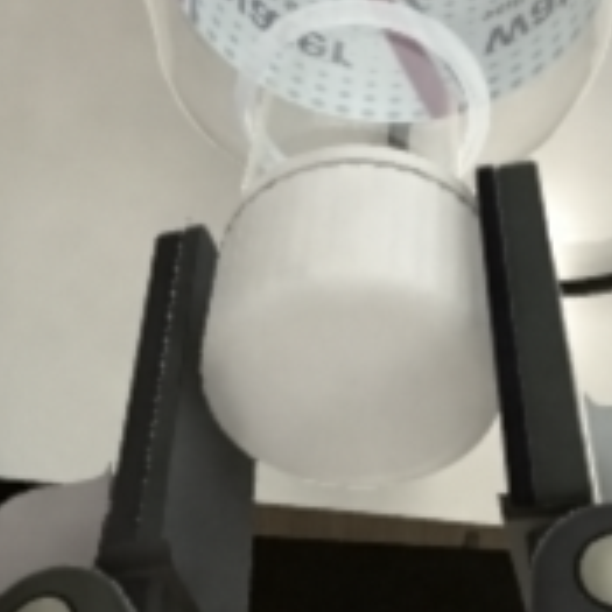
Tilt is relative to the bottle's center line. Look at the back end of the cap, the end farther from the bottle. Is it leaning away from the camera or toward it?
Toward it
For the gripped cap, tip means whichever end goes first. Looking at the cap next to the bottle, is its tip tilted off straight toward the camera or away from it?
Its tip is tilted off away from the camera.
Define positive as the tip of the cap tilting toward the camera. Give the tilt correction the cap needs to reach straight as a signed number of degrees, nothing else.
5
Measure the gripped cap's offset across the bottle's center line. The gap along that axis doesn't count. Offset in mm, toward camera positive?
-1.8 mm
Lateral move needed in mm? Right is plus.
-1.6 mm
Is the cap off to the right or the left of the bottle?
It's off to the right.
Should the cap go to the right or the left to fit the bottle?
It should go to the left.
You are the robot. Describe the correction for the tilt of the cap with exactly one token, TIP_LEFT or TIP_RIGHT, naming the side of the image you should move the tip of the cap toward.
TIP_RIGHT
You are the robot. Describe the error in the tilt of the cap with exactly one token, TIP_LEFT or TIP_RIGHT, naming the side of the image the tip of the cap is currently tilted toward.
TIP_LEFT
